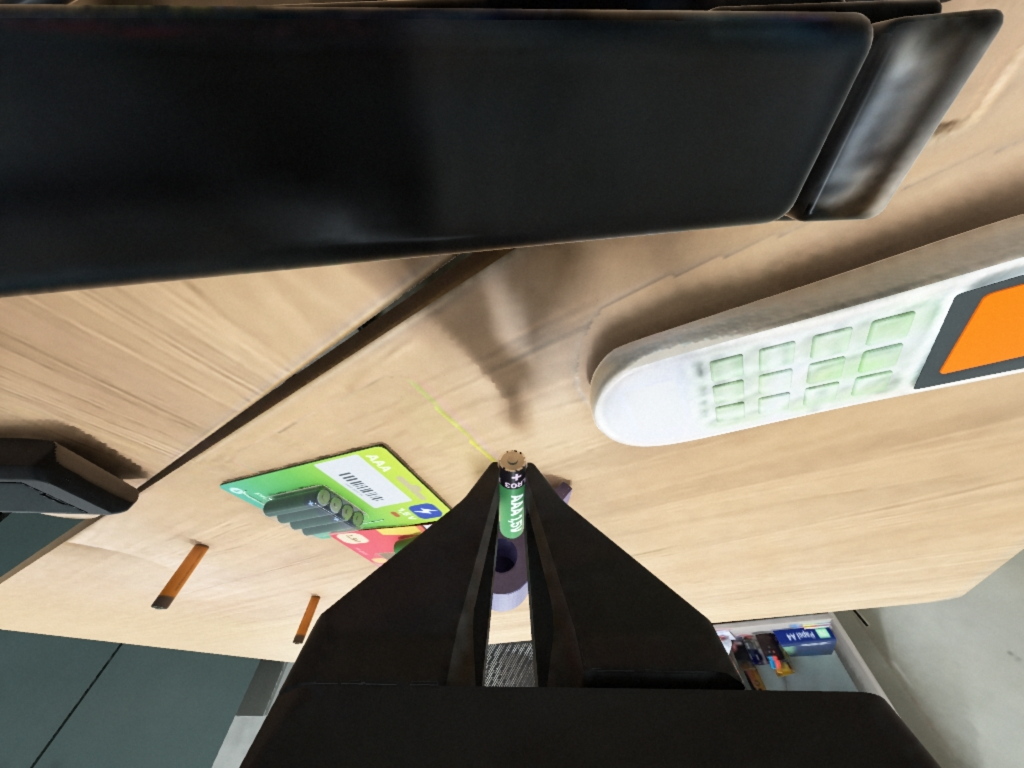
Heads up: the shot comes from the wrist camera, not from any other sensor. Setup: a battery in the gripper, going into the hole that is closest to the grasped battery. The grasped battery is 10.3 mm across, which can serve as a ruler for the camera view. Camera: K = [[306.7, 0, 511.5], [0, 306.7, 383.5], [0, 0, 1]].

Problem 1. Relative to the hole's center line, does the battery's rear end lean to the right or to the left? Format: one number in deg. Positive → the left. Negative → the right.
0
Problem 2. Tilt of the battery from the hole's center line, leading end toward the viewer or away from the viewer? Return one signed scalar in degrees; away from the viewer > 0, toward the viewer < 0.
-6
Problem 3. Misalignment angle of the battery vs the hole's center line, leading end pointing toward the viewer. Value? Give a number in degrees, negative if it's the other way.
+6
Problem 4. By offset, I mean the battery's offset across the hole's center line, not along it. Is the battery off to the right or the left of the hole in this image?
The right
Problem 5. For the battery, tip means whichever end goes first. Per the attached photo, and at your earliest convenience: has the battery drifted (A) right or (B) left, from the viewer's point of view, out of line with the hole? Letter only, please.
A
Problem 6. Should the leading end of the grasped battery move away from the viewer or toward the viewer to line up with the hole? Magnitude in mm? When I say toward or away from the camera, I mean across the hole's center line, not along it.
away, 1 mm
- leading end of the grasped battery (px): [511, 527]
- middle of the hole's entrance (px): [501, 554]
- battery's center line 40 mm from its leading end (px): [512, 466]
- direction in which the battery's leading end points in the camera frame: [-0.01, 0.81, 0.59]
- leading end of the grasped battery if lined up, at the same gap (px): [500, 526]
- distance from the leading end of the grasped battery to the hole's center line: 5 mm
